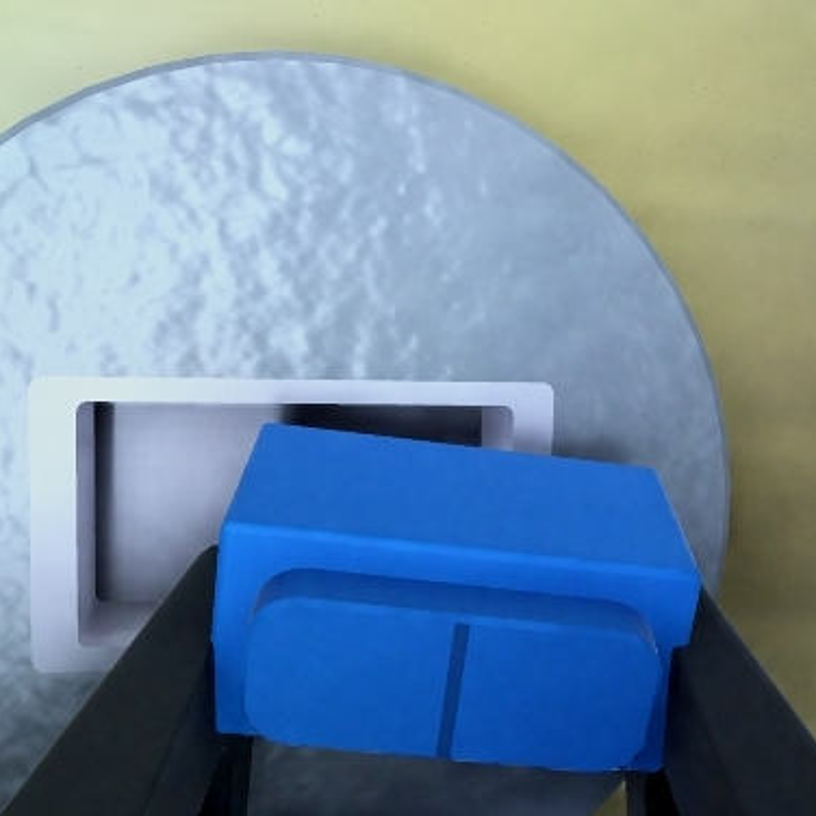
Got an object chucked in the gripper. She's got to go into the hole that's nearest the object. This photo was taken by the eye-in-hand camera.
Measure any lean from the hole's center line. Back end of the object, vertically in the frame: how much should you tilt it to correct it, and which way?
12°, up
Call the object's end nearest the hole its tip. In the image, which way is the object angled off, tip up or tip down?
Tip up
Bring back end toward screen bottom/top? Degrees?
Toward screen top, 12°
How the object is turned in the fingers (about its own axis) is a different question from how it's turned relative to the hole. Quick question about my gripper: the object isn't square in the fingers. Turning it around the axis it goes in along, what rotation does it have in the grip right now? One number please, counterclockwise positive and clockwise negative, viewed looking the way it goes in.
-6°
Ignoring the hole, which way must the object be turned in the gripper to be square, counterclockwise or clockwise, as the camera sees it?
It must be turned counterclockwise in the gripper.
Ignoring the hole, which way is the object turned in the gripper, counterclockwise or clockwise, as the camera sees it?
It's turned clockwise in the gripper.
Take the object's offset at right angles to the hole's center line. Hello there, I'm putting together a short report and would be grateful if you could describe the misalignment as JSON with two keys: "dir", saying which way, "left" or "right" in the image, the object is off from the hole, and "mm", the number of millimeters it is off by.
{"dir": "right", "mm": 11.3}
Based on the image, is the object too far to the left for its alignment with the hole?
No
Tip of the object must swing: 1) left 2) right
1
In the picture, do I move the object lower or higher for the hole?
Move it lower in the picture.
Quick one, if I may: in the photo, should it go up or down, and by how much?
Down, 0.6 mm
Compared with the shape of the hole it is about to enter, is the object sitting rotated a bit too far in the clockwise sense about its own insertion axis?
Yes
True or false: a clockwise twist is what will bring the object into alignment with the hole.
False
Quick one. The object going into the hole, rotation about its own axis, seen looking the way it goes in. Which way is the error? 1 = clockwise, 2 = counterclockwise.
1
